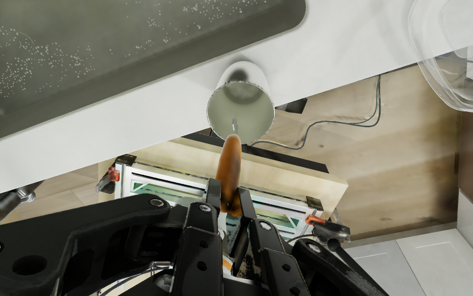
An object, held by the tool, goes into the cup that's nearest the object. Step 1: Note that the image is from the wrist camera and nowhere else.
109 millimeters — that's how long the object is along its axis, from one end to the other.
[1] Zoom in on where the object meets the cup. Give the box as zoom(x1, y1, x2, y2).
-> zoom(150, 40, 280, 170)
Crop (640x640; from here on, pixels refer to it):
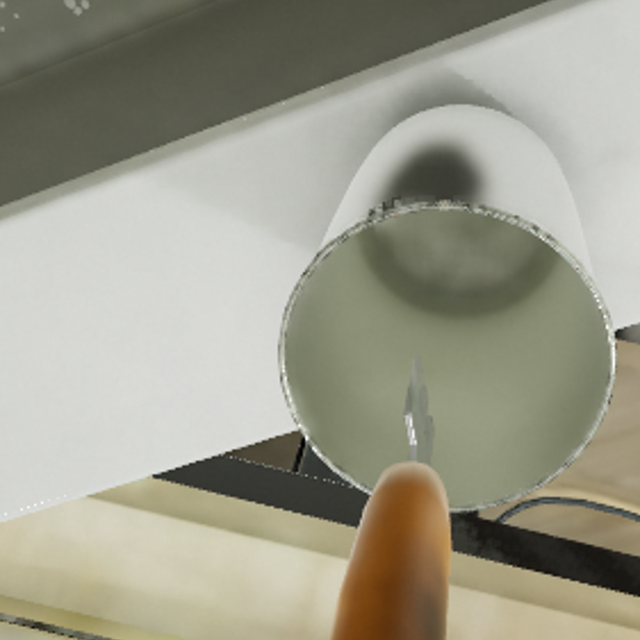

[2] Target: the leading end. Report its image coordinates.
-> (424, 392)

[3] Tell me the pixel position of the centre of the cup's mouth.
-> (446, 368)

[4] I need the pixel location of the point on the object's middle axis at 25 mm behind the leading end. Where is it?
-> (414, 457)

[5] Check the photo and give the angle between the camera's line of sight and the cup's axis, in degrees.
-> 24.6

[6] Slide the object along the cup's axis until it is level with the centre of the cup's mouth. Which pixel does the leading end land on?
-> (430, 343)

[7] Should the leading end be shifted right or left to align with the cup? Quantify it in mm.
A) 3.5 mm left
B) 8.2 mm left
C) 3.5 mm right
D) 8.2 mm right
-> C

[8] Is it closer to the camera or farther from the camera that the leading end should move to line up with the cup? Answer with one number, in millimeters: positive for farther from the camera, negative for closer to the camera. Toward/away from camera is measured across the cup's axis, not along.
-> 5.0

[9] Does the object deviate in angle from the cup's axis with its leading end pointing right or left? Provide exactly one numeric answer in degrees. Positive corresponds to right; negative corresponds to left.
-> 1.0

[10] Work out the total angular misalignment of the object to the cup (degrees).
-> 1.1
